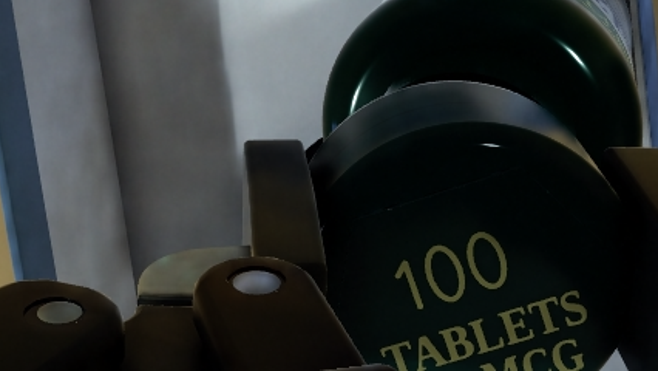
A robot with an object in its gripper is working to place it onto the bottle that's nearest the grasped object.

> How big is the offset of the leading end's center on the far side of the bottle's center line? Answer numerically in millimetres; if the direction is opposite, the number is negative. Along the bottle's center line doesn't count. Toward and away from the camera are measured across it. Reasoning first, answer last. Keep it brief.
Leading end at (445, 224), bottle at (461, 177)
Gap along the axis ≈ 20.0 mm
Pushed straight on, it lands at (460, 178)
Its miss has a component of 1.1 px farther from the camera
Scale that way ≈ 6.67 px/mm
Offset = 1.1 / 6.67 = 0.2 mm
So: +0.2

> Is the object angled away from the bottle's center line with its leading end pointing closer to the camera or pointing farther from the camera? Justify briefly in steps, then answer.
Leading end at (445, 224)
10 mm back along its center line: (458, 259)
If it were straight, that would be at (437, 251)
The difference has a component of 2.0 px farther from the camera
At about 7.71 px/mm, that's 2.0 / 7.71 = 0.3 mm
Its tail end leans asin(0.3 / 10) = 2° that way, so its leading end points closer to the camera
So: closer
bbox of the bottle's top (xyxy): [353, 71, 575, 281]
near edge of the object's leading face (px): (491, 82)
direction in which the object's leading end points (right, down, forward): [0.04, -0.29, 0.96]
